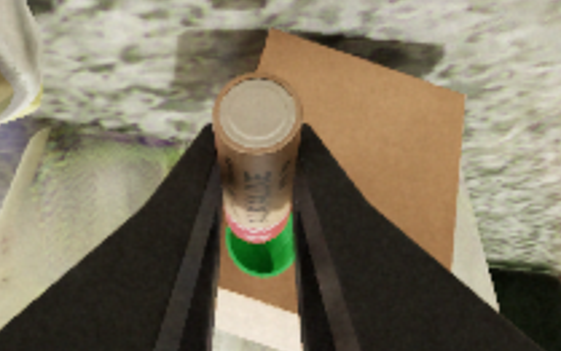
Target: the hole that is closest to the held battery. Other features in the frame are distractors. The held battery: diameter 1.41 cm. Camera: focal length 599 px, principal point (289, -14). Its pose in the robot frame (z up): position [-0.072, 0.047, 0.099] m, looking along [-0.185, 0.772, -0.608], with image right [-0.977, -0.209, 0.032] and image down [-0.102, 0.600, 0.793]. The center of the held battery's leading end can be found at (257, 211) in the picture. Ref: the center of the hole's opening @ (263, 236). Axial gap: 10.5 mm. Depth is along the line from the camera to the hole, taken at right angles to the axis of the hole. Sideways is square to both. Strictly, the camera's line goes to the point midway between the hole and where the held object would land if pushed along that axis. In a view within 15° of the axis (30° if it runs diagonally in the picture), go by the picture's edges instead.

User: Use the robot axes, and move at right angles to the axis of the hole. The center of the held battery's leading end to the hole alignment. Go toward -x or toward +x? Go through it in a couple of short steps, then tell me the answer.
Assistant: Move to the right ≈ 4.0 mm, along [-0.86, 0.00, 0.52]
Move further from the camera ≈ -0.6 mm, along [-0.52, 0.00, -0.86]
x: 4.0 × -0.86 + -0.6 × -0.52 = -3.1 mm
So: -x
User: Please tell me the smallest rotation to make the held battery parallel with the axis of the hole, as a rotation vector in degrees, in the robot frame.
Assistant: [0, 0, -10]
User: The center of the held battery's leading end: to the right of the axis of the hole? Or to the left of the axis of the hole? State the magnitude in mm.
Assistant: left, 4.0 mm
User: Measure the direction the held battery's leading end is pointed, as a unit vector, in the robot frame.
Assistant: [-0.17, 0.99, 0.00]
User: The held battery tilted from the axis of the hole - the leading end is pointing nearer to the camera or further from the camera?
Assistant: further
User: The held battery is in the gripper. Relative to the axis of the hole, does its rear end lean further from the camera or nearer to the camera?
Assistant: nearer
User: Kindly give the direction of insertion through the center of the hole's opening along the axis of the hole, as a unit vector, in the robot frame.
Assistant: [0.00, 1.00, 0.00]
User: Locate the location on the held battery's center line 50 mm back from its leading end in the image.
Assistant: (257, 111)
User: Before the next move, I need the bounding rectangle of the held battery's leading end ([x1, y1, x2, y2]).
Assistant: [225, 180, 289, 244]
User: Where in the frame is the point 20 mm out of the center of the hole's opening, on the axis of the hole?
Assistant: (280, 210)
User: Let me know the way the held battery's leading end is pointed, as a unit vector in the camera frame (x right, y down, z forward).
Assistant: [-0.04, 0.61, 0.79]
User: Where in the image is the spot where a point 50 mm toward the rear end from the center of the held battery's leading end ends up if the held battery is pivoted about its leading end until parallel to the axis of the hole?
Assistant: (310, 113)
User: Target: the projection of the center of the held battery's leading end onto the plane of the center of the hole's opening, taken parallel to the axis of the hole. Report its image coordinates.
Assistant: (250, 225)
